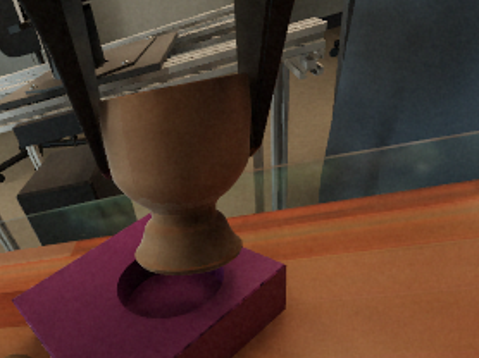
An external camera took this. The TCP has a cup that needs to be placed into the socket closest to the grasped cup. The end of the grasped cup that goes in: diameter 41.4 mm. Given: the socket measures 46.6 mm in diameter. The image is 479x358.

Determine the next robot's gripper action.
Swing the cup's upper end 6° left and 12° to the near side, pivoting on its bottom. Shift the cup 10.1 mm left and 3.6 mm to the far side. Then guide it straight in.
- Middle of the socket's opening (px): (168, 277)
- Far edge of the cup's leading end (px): (180, 233)
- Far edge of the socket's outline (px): (162, 247)
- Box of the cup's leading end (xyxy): [136, 232, 242, 276]
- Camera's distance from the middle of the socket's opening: 14.7 cm
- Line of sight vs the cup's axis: 66°
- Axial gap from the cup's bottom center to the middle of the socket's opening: 13.9 mm
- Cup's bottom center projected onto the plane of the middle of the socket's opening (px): (193, 277)
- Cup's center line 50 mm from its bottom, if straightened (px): (160, 121)
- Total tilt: 13°
